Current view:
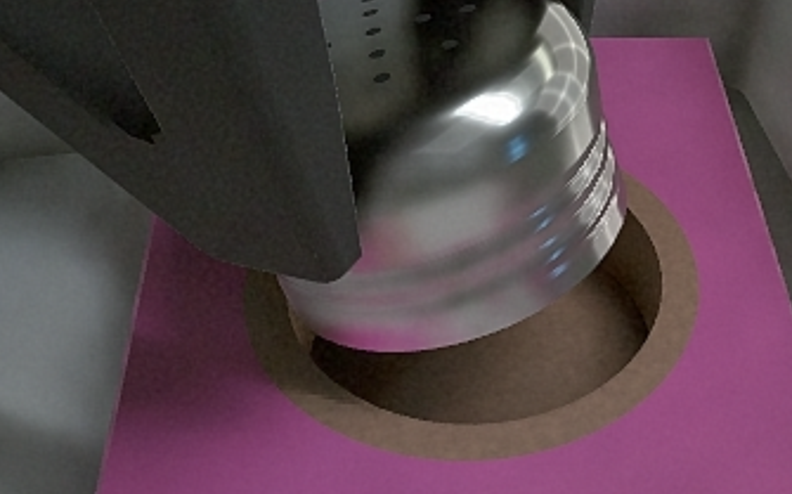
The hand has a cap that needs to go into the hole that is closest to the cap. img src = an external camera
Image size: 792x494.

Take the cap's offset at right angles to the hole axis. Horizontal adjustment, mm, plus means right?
1.9 mm
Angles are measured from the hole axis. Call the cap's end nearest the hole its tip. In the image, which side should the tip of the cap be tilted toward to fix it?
Left
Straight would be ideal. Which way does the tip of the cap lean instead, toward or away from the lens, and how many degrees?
Toward the lens, 10°
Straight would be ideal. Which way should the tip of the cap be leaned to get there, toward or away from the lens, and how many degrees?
Away from the lens, 10°
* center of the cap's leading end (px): (459, 230)
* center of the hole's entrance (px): (481, 274)
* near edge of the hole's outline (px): (493, 423)
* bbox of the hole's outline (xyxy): [287, 154, 661, 423]
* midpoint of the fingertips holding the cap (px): (423, 142)
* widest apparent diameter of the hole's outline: 375 px
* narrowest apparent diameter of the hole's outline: 269 px
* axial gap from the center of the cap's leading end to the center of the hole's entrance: 6.7 mm
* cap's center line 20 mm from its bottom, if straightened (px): (445, 59)
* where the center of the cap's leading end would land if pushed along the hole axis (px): (463, 276)
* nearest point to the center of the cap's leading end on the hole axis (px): (478, 228)
